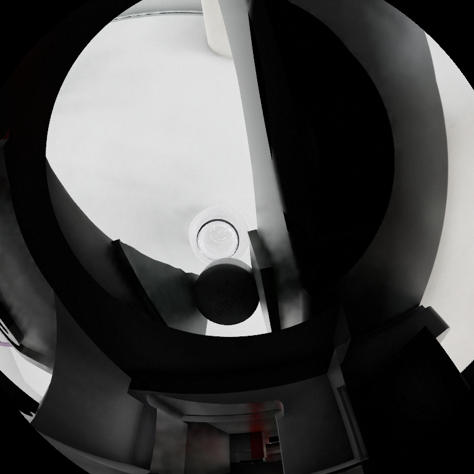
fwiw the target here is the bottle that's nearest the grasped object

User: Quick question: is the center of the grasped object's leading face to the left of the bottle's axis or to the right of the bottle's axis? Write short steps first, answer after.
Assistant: Leading end at [228, 286], bottle at [217, 243]
Gap along the axis ≈ 31.1 mm
Pushed straight on, it lands at [227, 270]
Its miss has a component of 9.7 px right
Scale that way ≈ 1.55 px/mm
Offset = 9.7 / 1.55 = 6.3 mm
So: Right

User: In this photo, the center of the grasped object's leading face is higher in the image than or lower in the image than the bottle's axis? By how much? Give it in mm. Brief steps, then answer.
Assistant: Leading end at [228, 286], bottle at [217, 243]
Gap along the axis ≈ 31.1 mm
Pushed straight on, it lands at [227, 270]
Its miss has a component of 27.9 px toward the bottom of the picture
Scale that way ≈ 1.52 px/mm
Offset = 27.9 / 1.52 = 18.4 mm
So: Lower, 18.4 mm
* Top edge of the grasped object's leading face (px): [228, 257]
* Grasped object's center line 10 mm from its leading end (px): [226, 294]
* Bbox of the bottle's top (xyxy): [198, 223, 236, 261]
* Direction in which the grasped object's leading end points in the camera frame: [0.04, -0.07, 1.00]
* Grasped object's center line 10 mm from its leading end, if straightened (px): [228, 294]
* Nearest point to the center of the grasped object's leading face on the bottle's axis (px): [214, 250]
